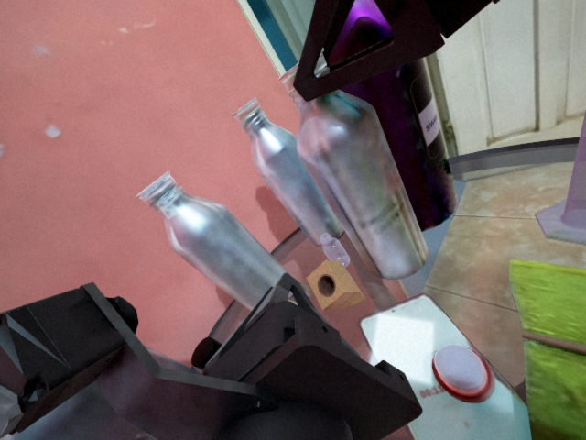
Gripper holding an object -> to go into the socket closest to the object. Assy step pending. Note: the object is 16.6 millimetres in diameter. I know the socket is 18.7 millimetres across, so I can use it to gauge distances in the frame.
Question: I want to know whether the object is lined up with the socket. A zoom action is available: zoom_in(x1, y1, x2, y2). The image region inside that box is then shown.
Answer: zoom_in(260, 240, 360, 340)
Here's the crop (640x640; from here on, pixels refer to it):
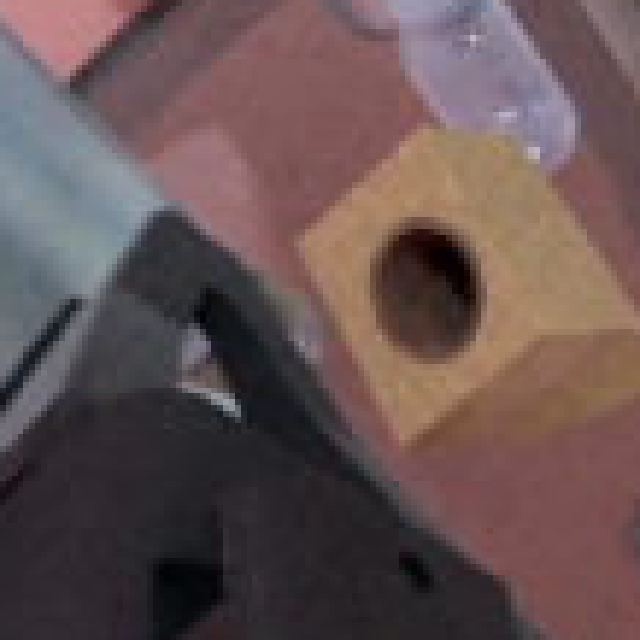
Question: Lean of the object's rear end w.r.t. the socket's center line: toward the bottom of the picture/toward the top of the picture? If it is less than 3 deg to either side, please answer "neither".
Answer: up
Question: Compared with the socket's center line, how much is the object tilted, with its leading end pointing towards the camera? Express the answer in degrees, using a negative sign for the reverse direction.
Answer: -4.8
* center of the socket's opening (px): [425, 288]
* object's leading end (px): [274, 345]
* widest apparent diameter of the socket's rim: 123 px
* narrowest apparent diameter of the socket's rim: 96 px
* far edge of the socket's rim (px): [378, 292]
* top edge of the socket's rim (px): [419, 228]
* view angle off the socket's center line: 35.5 deg
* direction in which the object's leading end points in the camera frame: [0.62, 0.43, 0.65]
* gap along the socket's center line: 35.4 mm
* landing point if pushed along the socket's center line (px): [421, 334]
